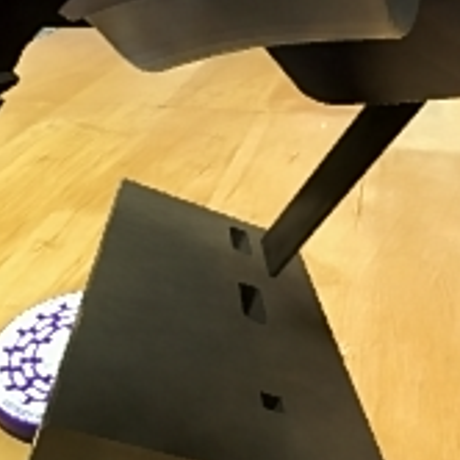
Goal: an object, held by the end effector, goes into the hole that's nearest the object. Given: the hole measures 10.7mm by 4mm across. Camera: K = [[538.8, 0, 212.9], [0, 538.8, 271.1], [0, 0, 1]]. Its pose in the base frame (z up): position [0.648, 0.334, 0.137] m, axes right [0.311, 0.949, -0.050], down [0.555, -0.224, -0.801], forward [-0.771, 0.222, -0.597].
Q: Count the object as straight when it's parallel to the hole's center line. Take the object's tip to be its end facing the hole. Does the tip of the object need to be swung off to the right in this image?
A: Yes.
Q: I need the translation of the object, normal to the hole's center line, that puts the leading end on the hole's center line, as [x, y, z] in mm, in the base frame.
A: [0.4, 1.0, -0.5]
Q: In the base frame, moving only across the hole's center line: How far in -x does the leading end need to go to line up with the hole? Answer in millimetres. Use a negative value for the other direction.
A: 0
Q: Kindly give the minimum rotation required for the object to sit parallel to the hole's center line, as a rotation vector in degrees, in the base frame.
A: [2, -13, 6]
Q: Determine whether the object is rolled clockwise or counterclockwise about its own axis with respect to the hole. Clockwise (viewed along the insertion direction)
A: Counterclockwise
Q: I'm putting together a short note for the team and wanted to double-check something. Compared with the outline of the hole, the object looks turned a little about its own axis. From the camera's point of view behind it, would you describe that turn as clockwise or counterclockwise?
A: Counterclockwise
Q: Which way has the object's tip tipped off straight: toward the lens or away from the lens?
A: Away from the lens, by 10.2°.
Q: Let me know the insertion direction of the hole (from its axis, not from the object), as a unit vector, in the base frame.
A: [0.00, -0.44, -0.90]
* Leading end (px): [265, 260]
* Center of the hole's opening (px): [252, 302]
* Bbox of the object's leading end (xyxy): [257, 241, 273, 280]
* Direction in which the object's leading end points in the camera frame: [-0.47, 0.65, 0.59]
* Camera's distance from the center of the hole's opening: 8.2 cm
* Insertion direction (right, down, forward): [-0.37, 0.82, 0.44]
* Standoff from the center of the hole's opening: 7 mm
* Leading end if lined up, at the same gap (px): [272, 263]
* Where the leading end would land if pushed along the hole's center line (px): [245, 299]
